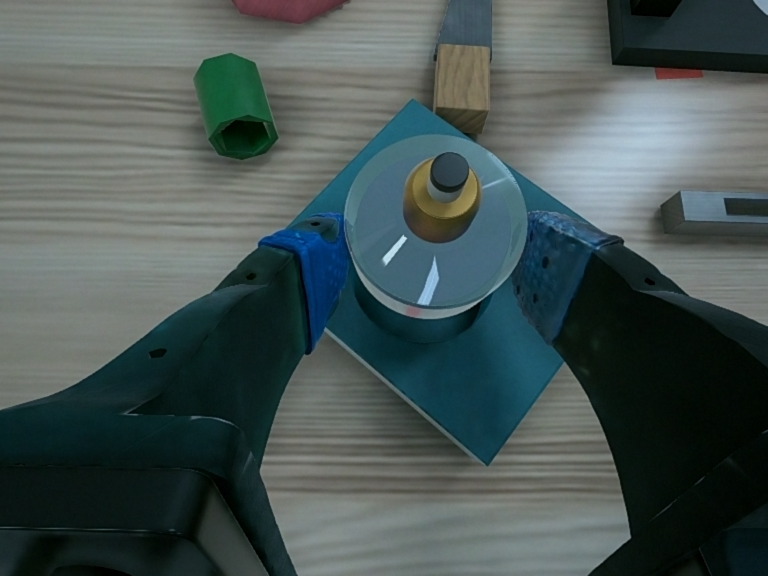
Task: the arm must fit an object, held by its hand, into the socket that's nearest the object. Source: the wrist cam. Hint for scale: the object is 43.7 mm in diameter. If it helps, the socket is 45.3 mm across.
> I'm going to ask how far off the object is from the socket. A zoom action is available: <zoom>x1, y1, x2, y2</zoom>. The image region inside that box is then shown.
<zoom>270, 30, 640, 400</zoom>
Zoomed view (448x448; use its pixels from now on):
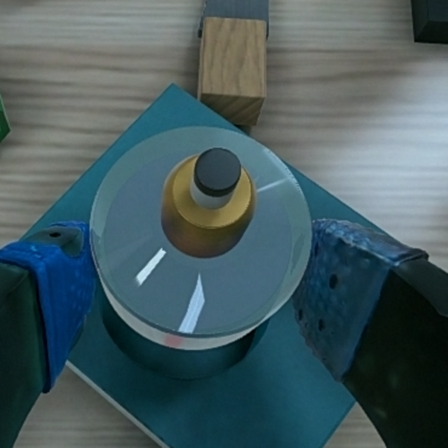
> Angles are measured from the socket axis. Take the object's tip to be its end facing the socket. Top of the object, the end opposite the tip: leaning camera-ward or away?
Camera-ward
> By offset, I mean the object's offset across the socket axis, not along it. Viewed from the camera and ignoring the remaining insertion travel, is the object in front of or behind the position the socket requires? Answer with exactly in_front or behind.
behind
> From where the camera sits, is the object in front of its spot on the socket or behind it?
behind
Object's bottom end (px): [191, 257]
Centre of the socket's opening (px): [185, 291]
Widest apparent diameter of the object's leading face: 187 px
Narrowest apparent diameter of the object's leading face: 178 px
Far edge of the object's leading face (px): [212, 173]
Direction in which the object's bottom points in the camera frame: [0.02, 0.18, 0.98]
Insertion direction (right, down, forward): [0.00, 0.27, 0.96]
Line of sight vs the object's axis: 17°
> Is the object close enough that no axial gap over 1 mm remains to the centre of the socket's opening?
No
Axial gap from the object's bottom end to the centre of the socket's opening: 13.8 mm
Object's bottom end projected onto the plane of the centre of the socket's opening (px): [186, 277]
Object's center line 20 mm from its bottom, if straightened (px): [200, 220]
